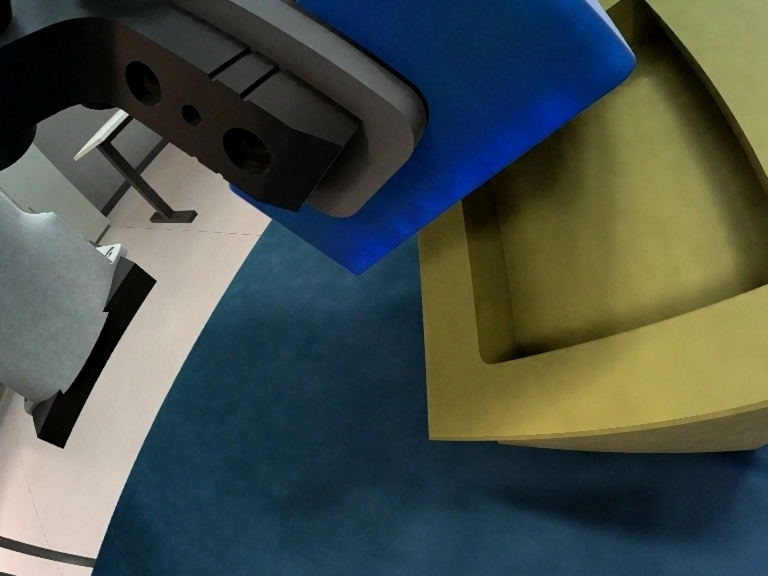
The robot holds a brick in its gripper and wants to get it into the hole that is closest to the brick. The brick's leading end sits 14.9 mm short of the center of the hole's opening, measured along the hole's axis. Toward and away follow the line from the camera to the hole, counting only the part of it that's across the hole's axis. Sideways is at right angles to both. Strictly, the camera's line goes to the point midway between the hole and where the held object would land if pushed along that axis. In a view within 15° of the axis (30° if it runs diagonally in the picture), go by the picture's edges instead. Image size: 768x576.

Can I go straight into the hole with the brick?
No. Tilt the brick's rear end 11° down in the image and 24° toward the camera, pivoting on its leading end. Move the brick 15.5 mm toward the camera. Then push it straight in.
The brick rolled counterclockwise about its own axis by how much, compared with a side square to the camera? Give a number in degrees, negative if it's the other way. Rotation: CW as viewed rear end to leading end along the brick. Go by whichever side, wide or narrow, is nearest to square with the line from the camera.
-26
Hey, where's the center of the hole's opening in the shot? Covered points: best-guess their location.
(575, 168)
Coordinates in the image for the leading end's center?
(485, 109)
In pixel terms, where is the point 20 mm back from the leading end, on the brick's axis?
(407, 46)
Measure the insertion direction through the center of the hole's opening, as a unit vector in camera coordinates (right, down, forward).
[0.85, 0.16, 0.50]
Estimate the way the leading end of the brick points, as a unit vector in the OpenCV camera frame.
[0.79, 0.54, 0.28]
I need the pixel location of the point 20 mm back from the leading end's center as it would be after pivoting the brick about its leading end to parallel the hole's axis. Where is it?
(403, 65)
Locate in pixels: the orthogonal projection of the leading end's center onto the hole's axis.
(530, 137)
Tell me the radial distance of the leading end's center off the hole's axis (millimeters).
15.5
